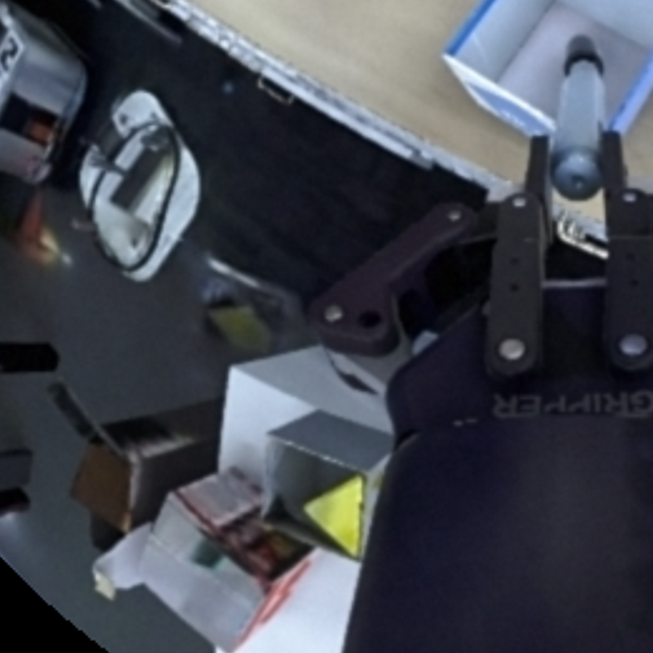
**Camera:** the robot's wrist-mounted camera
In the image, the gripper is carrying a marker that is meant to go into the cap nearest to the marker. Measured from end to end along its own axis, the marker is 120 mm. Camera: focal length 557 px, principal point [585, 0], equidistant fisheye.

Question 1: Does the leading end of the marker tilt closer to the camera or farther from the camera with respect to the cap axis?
farther
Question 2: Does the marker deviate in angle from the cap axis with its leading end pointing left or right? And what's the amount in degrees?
3.3 degrees right
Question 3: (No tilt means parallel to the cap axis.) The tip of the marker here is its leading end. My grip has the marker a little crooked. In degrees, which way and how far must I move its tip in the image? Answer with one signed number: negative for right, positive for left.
3.3°
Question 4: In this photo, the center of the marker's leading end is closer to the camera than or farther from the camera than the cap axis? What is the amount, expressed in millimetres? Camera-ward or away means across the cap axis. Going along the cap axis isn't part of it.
0.1 mm closer
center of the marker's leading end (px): [583, 74]
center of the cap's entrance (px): [583, 69]
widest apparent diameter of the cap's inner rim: 32 px
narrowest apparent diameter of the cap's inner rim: 30 px
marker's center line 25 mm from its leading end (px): [582, 90]
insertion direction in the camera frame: [-0.04, -0.22, 0.98]
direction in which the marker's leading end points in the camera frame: [0.02, -0.19, 0.98]
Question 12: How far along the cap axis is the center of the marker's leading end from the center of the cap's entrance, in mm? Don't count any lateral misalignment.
Unclear at this size: roughly 0 to 18 mm. A closer look would settle it.
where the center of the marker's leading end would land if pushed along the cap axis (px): [583, 69]
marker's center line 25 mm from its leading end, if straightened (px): [585, 91]
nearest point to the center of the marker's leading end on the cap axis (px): [584, 74]
